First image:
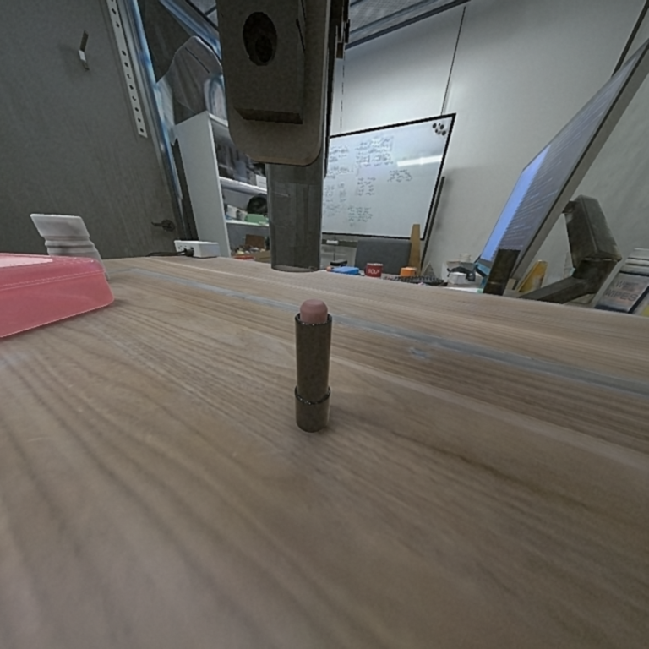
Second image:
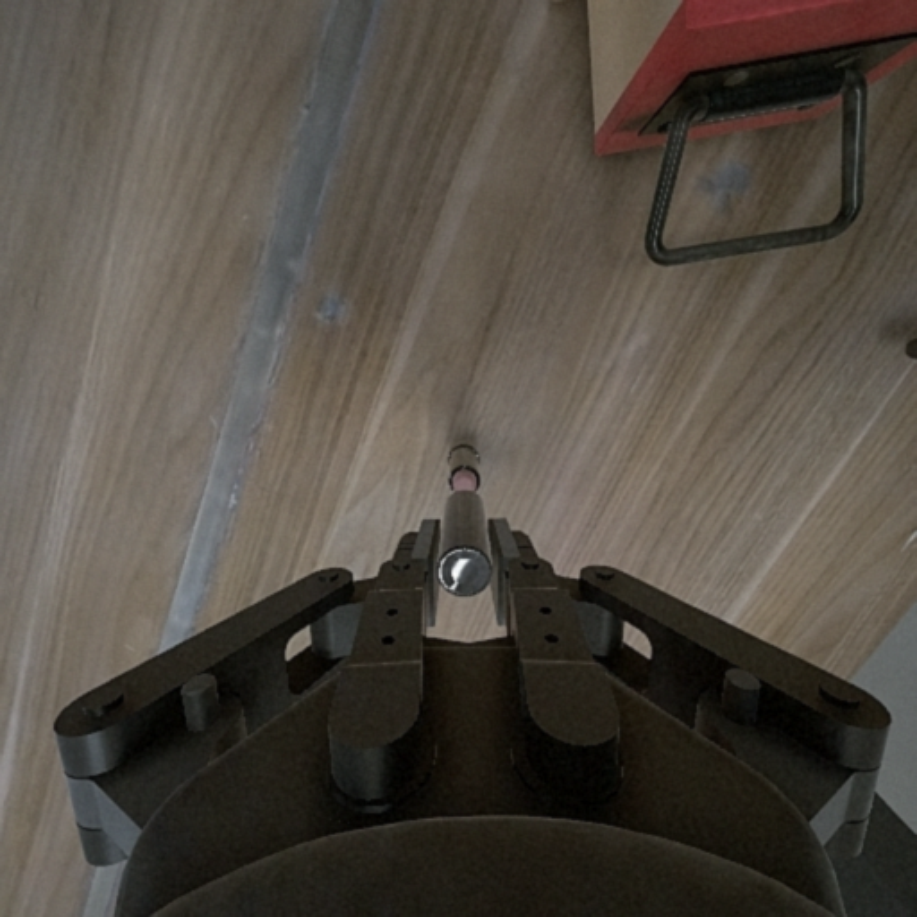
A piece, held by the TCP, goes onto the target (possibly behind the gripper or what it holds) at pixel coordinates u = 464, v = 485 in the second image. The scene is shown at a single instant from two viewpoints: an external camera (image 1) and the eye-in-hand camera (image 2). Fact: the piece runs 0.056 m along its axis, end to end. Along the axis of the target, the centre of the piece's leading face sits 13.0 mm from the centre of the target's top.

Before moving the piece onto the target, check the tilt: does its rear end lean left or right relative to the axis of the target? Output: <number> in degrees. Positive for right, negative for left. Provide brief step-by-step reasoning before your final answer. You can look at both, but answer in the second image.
Leading end at [464, 509]
50 mm back along its center line: [464, 563]
If it were straight, that would be at [466, 564]
The difference has a component of 1.5 px left
At about 2.99 px/mm, that's 1.5 / 2.99 = 0.5 mm
Its rear end leans asin(0.5 / 50) = 1° that way, so its leading end points right
So: -1
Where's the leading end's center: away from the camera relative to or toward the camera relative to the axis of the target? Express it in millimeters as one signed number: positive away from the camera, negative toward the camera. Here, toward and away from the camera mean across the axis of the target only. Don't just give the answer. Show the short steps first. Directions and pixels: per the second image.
The second image: leading end at [464, 509], target at [464, 485]
The first image: leading end at [296, 268], target at [313, 301]
Let g be the gap along the axis, d the offset away from the second image's camera, and s the offset to the right in the second image
s ≈ -0.2 mm
In the second image it looks 10.8 mm out along the axis: 0.31 g + 0.95 d = 10.8
In the first image it looks 12.6 mm out along the axis: 0.95 g + 0.03 d - 0.32 s = 12.6
Solving: g = 13.0 mm, d = 7.1 mm
So: 7.1
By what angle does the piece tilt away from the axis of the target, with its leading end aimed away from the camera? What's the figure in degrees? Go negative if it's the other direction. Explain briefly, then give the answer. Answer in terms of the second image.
Leading end at [464, 509]
50 mm back along its center line: [464, 563]
If it were straight, that would be at [466, 564]
The difference has a component of 1.6 px toward the camera
At about 2.71 px/mm, that's 1.6 / 2.71 = 0.6 mm
Its rear end leans asin(0.6 / 50) = 1° that way, so its leading end points away from the camera
So: 1
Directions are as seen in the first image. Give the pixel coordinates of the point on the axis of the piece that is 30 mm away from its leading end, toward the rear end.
[295, 171]
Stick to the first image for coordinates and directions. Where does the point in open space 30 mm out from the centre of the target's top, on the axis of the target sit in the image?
[315, 218]
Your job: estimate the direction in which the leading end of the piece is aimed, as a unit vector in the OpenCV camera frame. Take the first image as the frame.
[-0.05, 0.91, 0.42]
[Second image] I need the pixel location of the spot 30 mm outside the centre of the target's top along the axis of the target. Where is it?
[465, 508]
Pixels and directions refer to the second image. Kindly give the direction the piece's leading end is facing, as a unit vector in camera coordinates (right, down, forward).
[0.02, -0.24, 0.97]
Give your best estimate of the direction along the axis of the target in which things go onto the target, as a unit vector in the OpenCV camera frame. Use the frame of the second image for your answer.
[0.00, -0.25, 0.97]
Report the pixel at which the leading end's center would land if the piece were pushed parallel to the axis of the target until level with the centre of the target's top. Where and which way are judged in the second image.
[464, 499]
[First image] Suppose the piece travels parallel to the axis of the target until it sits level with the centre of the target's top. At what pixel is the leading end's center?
[296, 300]
